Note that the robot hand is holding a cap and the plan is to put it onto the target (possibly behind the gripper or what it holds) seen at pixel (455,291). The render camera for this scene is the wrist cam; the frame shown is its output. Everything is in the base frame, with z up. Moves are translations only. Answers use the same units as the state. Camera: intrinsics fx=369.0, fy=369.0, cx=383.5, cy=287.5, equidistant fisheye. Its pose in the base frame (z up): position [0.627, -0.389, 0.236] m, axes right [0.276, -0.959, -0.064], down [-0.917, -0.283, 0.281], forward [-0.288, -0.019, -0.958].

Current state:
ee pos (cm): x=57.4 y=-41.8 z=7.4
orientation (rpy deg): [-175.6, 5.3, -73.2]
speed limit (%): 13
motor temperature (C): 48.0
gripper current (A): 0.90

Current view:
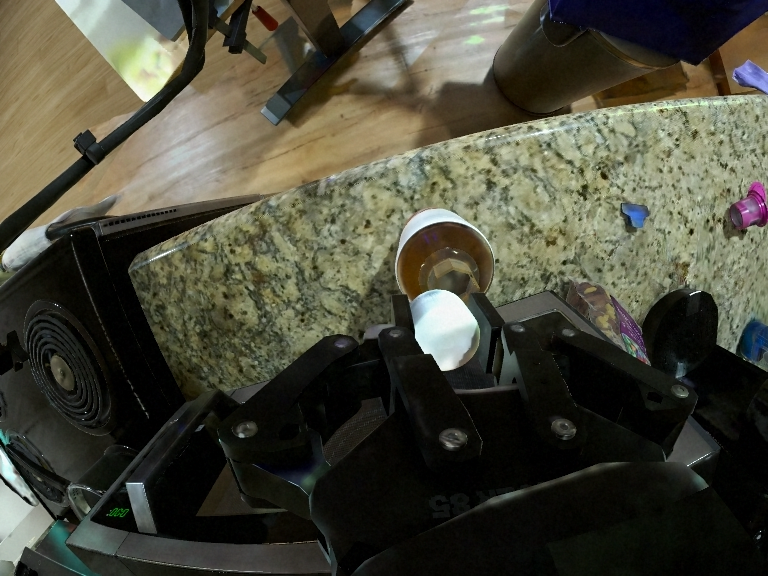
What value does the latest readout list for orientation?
[-175.6, 5.3, -73.2]
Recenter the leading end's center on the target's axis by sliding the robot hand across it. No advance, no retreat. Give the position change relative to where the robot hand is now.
x=1.2 y=-0.7 z=0.0
